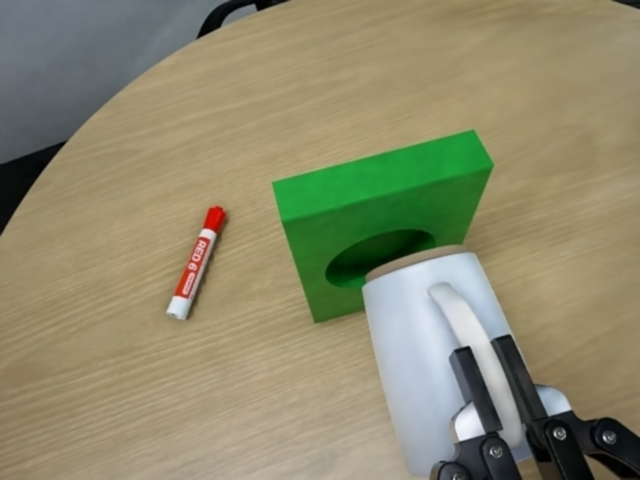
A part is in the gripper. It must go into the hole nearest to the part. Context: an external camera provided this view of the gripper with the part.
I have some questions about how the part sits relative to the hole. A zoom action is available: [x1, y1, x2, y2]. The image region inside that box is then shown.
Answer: [260, 160, 580, 480]
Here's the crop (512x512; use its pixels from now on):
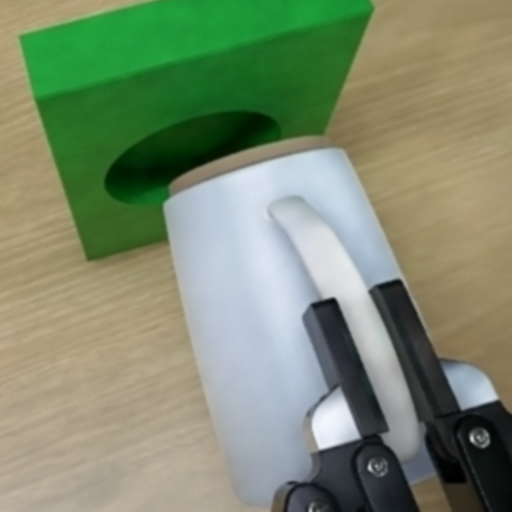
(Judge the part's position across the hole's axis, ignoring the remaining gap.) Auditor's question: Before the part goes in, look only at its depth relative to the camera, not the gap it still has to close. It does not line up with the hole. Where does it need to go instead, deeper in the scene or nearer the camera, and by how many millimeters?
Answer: Deeper in the scene, 9.1 mm
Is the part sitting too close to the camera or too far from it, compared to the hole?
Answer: Too close
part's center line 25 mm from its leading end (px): (265, 219)
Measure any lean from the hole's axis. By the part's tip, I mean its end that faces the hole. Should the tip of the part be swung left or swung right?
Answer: It should be swung left.
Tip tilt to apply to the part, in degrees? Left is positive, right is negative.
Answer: +3°
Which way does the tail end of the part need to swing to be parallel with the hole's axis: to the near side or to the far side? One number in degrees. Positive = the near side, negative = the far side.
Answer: 14
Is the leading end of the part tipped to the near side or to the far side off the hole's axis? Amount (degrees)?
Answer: 14° to the near side
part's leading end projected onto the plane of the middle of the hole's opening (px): (236, 137)
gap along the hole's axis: 13.4 mm
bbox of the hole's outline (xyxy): [104, 110, 280, 205]
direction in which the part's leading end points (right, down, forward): [-0.26, -0.93, 0.26]
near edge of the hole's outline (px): (175, 123)
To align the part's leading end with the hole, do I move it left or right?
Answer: left
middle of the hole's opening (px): (192, 162)
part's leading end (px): (246, 163)
